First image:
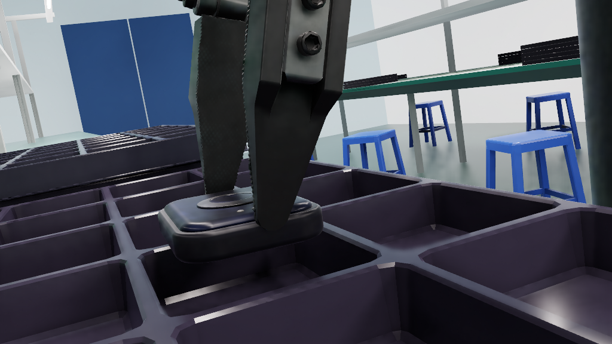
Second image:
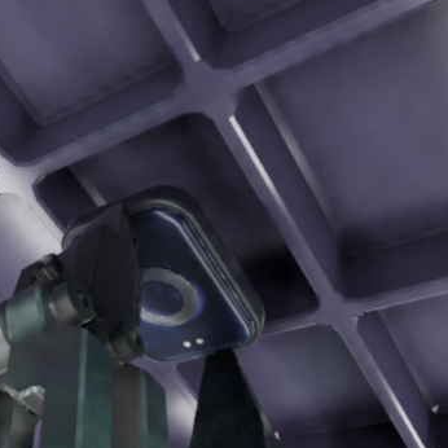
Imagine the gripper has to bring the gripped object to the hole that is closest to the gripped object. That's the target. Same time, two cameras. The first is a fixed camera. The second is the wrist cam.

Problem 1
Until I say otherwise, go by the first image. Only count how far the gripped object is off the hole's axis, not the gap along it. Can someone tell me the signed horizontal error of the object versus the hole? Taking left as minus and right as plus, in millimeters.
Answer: -1.5 mm
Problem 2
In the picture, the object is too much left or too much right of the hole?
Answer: Too much left
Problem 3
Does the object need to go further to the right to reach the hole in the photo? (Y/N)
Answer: Y
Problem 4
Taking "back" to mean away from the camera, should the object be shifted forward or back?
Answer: back
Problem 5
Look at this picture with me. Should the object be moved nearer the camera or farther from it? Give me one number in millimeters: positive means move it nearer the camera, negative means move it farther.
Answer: -2.2 mm
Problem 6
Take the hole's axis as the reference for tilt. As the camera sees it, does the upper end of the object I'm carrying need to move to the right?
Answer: No
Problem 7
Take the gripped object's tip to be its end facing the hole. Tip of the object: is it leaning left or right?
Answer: Left.
